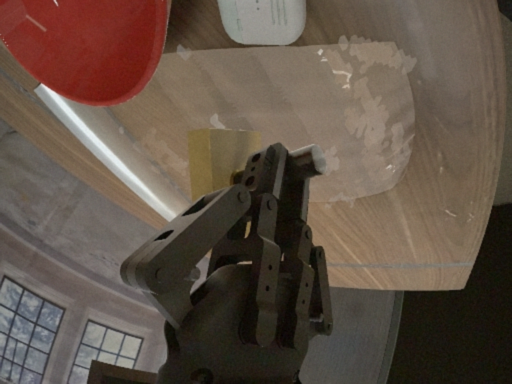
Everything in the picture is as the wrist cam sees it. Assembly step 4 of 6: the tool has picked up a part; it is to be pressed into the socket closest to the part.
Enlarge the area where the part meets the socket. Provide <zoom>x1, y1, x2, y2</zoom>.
<zoom>210, 110, 350, 250</zoom>
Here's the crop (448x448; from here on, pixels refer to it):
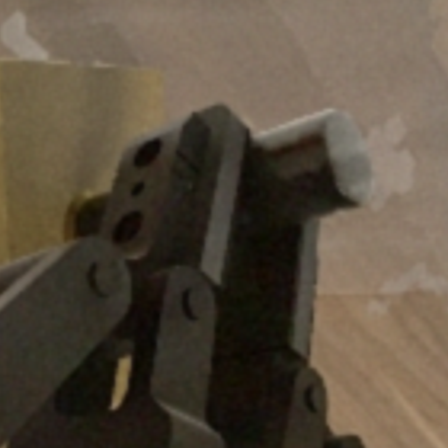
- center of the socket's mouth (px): (88, 235)
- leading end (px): (102, 236)
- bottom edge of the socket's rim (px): (87, 280)
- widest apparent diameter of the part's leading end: 82 px
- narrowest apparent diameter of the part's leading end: 55 px
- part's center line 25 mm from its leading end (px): (190, 207)
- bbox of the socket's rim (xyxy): [62, 190, 111, 280]
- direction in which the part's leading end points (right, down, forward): [-0.74, 0.21, 0.63]
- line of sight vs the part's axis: 48°
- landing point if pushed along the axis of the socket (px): (87, 235)
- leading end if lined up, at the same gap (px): (103, 235)

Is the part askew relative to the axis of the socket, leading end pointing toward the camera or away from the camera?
away

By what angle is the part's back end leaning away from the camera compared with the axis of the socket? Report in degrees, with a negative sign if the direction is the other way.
-12
